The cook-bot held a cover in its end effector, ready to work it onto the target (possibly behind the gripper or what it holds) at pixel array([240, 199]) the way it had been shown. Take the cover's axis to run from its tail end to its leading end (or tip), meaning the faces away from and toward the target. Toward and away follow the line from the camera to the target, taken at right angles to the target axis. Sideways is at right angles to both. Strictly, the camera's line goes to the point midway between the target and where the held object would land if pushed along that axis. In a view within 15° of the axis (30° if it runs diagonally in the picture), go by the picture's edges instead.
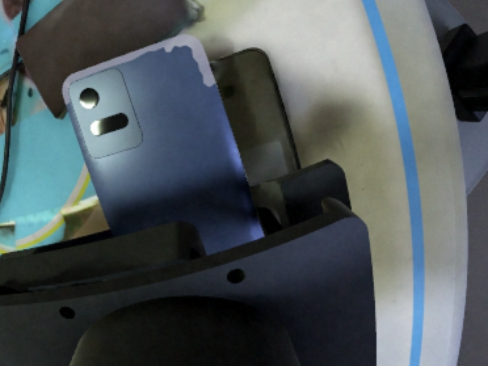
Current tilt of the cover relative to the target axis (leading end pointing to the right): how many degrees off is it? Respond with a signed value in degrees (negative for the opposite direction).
-12

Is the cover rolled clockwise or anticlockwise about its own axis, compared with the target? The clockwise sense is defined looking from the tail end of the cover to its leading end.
Anticlockwise

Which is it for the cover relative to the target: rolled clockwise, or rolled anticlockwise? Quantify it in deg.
Anticlockwise, 2°

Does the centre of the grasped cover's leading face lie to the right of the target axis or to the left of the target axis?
Left

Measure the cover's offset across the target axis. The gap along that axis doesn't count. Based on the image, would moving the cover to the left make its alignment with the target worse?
Yes

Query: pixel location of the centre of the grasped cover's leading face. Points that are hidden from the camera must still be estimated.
[179, 213]

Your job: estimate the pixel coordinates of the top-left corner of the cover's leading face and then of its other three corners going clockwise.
[60, 85], [198, 35], [284, 313], [160, 346]

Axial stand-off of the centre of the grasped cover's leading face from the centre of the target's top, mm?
Can't tell exactly from this far: probably 25 to 47 mm. A closer look would help.

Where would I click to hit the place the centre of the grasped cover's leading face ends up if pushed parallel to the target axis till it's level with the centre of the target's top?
[195, 194]
